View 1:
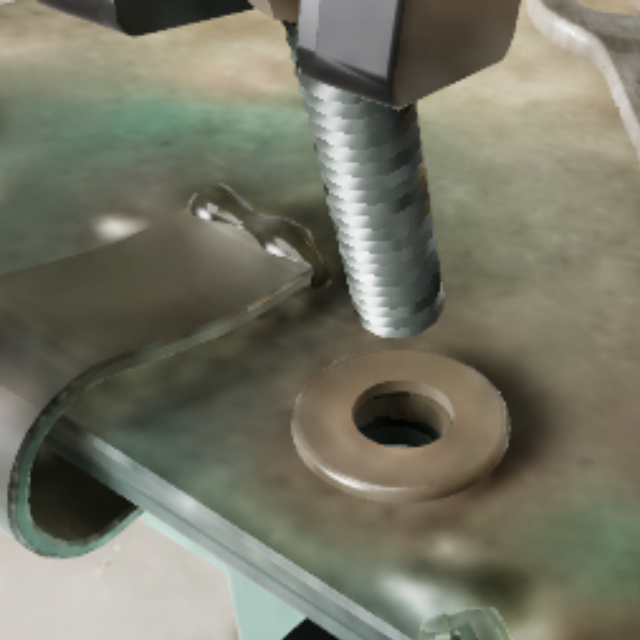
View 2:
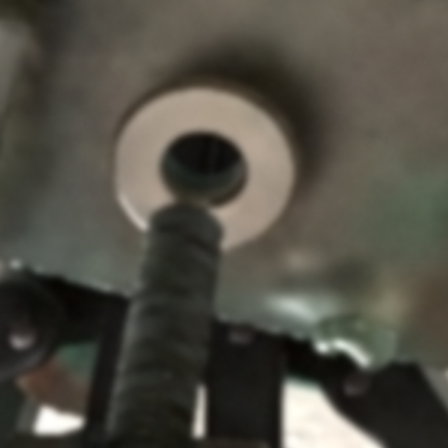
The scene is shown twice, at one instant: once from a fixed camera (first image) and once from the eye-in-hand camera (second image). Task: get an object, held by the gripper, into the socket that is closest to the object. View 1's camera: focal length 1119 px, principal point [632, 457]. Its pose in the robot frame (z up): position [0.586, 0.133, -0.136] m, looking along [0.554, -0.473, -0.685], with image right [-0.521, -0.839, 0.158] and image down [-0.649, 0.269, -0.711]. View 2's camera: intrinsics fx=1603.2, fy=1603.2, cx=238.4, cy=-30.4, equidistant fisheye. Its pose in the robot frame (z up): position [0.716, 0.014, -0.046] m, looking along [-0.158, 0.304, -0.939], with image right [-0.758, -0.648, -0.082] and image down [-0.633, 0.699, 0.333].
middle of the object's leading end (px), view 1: [400, 307]
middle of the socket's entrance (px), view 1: [403, 413]
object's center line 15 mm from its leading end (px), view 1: [380, 204]
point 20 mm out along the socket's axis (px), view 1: [407, 264]
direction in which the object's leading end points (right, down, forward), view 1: [-0.05, 0.51, 0.86]
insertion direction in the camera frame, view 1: [-0.16, 0.71, 0.68]
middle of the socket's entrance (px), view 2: [203, 170]
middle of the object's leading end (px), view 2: [185, 226]
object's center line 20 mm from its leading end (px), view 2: [163, 356]
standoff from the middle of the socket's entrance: 0.0145 m
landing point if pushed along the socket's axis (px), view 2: [198, 170]
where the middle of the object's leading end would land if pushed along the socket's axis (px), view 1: [398, 411]
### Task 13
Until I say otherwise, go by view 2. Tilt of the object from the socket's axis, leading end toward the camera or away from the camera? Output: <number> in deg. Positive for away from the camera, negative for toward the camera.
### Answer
-16
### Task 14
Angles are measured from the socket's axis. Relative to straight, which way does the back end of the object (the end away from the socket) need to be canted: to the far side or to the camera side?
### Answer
Camera side
